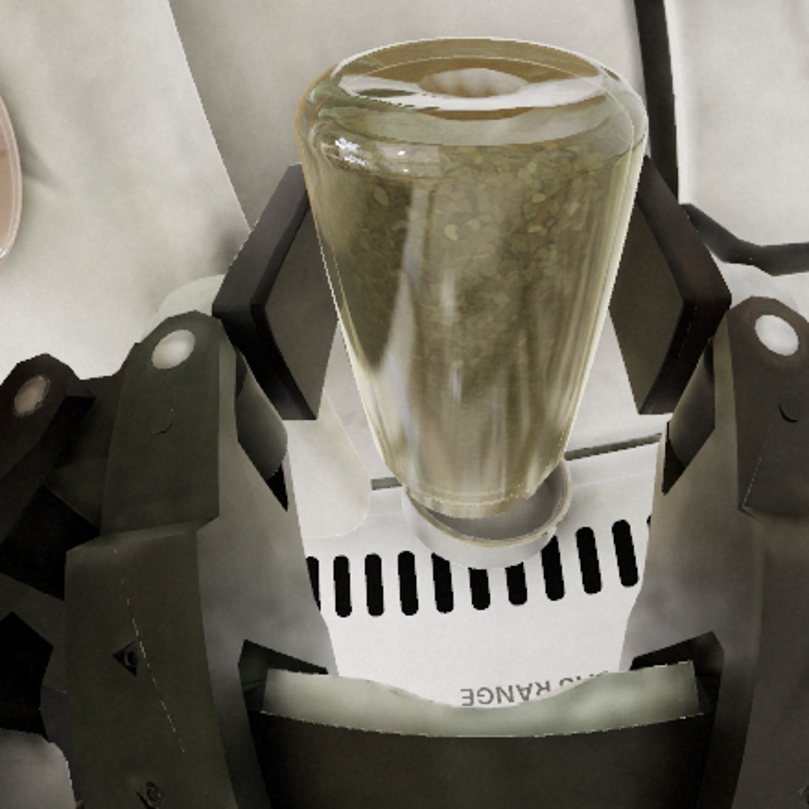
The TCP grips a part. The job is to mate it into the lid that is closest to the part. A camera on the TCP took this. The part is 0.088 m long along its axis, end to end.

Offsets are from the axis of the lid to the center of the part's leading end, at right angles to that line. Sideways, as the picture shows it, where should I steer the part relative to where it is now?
Further right

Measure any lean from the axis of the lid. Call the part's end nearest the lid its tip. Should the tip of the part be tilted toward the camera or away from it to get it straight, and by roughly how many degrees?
Toward the camera, 12.8°

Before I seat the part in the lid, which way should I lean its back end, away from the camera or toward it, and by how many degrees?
Away from the camera, by 12.8 degrees.

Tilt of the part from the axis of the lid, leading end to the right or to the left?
right

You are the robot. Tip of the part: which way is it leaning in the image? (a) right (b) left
a

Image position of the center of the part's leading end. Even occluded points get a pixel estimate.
[471, 443]

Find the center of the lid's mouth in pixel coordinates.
[489, 472]

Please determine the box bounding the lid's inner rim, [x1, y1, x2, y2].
[411, 417, 564, 538]

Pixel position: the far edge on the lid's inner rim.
[500, 419]

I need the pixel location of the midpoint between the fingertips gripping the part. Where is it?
[469, 195]

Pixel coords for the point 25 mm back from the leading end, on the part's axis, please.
[471, 382]

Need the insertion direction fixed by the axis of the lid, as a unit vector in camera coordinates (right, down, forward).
[-0.12, 0.81, 0.58]

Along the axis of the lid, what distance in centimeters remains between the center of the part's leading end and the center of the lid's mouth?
1.10 cm

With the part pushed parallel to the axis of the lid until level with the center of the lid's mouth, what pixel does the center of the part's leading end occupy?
[465, 471]

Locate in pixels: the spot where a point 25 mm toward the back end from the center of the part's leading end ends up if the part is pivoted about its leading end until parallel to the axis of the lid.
[487, 365]
